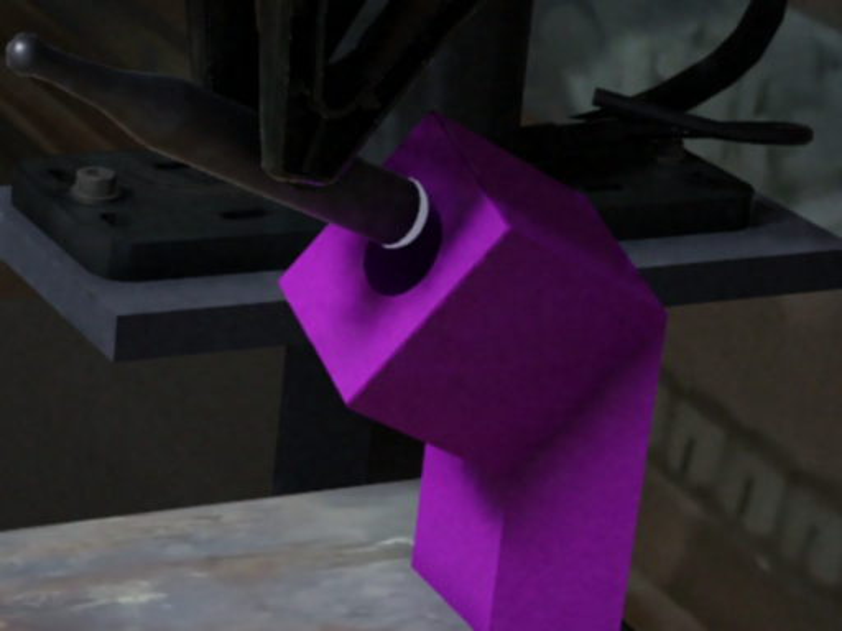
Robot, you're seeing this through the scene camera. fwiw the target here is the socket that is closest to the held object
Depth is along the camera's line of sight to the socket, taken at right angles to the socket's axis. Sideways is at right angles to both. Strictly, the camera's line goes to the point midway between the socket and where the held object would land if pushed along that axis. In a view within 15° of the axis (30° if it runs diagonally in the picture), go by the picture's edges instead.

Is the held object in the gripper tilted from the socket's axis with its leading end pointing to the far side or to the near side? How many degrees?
near side, 1°
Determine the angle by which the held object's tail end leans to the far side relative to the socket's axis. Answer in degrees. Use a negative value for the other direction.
+1
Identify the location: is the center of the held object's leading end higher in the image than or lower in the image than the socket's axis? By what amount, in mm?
higher, 5.2 mm
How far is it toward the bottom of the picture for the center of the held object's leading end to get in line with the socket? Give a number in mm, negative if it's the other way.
+5.2
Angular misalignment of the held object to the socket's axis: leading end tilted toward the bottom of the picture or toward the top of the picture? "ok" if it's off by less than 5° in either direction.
ok
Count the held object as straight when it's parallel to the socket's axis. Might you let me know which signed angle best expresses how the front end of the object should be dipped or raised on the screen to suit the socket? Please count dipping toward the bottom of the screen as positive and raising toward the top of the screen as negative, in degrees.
+4°
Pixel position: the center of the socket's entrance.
(402, 246)
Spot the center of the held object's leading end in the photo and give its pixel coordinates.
(409, 217)
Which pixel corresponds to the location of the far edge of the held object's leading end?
(389, 207)
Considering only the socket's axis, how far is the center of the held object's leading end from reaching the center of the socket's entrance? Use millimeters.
1.3 mm
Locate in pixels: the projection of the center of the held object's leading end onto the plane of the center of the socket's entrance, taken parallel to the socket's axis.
(413, 219)
